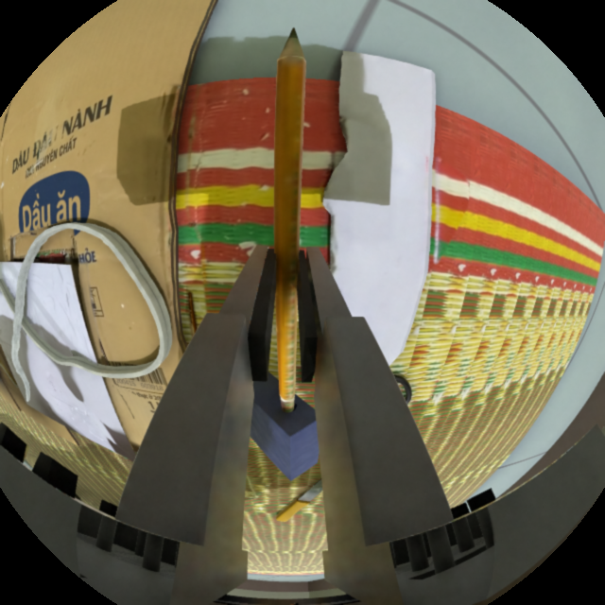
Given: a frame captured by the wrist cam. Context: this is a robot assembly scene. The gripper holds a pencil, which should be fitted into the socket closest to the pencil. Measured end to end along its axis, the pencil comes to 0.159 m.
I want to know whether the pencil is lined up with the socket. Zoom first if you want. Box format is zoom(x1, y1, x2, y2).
zoom(230, 360, 330, 460)
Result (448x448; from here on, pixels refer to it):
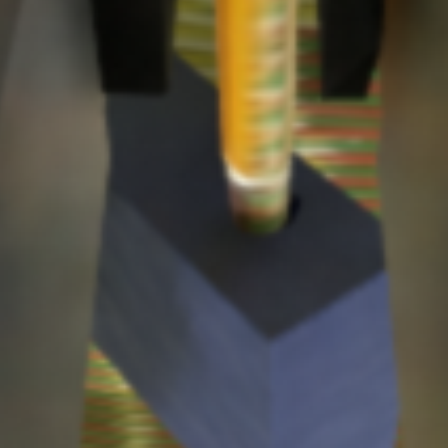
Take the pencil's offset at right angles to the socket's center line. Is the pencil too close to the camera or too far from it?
Too close
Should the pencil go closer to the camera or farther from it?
Farther
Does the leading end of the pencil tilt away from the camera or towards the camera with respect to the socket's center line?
away
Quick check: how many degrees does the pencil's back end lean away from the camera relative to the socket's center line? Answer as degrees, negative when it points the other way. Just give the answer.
-12
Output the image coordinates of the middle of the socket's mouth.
[265, 206]
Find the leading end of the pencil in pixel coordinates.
[259, 215]
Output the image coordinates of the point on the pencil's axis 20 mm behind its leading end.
[257, 119]
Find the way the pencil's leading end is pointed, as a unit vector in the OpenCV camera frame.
[-0.04, 0.83, 0.55]
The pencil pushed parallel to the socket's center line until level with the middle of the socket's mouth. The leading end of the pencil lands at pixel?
[259, 218]
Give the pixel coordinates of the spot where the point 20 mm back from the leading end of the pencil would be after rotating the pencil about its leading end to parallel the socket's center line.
[257, 91]
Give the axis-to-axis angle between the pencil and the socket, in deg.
12
